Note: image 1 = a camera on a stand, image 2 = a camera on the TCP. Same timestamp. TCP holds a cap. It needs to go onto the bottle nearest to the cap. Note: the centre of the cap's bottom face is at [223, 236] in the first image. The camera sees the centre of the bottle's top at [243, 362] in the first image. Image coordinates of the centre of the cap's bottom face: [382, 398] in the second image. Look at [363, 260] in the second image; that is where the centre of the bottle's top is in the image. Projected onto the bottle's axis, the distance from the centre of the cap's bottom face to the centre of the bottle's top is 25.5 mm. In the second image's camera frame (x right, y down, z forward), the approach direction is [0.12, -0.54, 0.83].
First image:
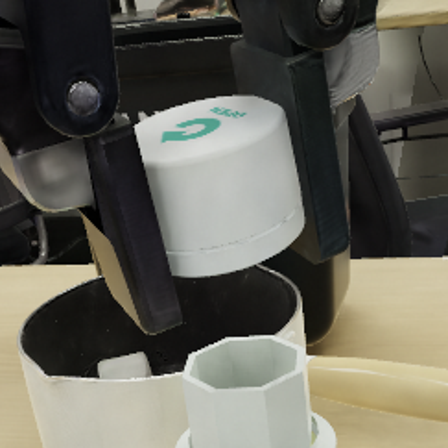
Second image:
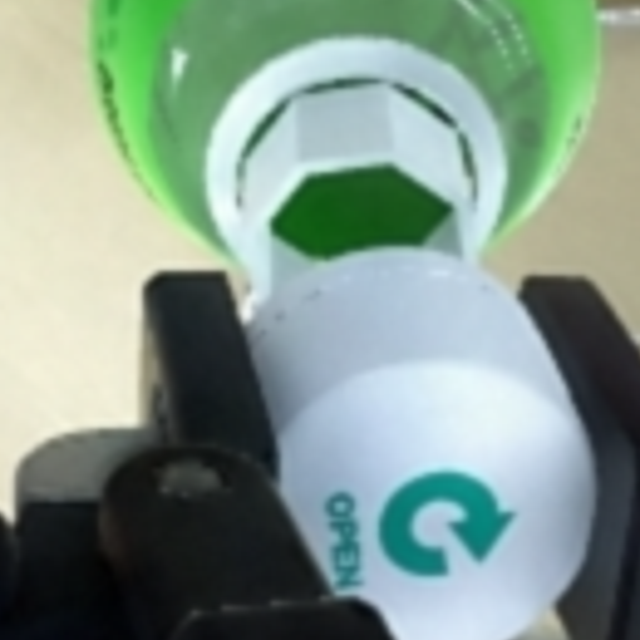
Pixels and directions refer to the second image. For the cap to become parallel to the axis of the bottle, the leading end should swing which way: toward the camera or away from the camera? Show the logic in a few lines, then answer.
Leading end at [382, 398]
20 mm back along its center line: [424, 522]
If it were straight, that would be at [391, 532]
The difference has a component of 6.9 px toward the camera
At about 10.25 px/mm, that's 6.9 / 10.25 = 0.7 mm
Its tail end leans asin(0.7 / 20) = 2° that way, so its leading end points away from the camera
Answer: Toward

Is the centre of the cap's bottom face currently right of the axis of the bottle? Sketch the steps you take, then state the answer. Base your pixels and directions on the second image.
Leading end at [382, 398], bottle at [363, 260]
Gap along the axis ≈ 25.5 mm
Pushed straight on, it lands at [371, 263]
Its miss has a component of 7.9 px right
Scale that way ≈ 10.0 px/mm
Offset = 7.9 / 10.0 = 0.8 mm
Answer: Yes

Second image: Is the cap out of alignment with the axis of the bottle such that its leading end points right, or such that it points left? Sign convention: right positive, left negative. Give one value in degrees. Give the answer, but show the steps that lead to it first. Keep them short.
Leading end at [382, 398]
20 mm back along its center line: [424, 522]
If it were straight, that would be at [391, 532]
The difference has a component of 33.5 px right
At about 12.58 px/mm, that's 33.5 / 12.58 = 2.7 mm
Its tail end leans asin(2.7 / 20) = 8° that way, so its leading end points left
Answer: -8

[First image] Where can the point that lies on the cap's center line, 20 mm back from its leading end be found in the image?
[198, 129]

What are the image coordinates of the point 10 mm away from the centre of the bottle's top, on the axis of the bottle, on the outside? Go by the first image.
[237, 314]

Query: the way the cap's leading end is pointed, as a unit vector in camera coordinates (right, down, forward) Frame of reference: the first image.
[0.22, 0.83, 0.52]

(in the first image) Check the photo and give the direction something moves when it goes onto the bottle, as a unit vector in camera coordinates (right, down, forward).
[0.13, 0.89, 0.44]

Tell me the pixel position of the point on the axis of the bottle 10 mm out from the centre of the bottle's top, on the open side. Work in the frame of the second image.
[367, 309]

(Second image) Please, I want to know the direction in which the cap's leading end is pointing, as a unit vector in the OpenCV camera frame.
[0.00, -0.50, 0.86]

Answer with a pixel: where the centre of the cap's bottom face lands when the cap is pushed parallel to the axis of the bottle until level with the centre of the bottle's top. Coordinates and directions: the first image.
[238, 362]

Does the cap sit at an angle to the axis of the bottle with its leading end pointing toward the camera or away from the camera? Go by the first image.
Away

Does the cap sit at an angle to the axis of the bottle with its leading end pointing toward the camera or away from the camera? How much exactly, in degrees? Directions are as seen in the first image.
Away, 6°
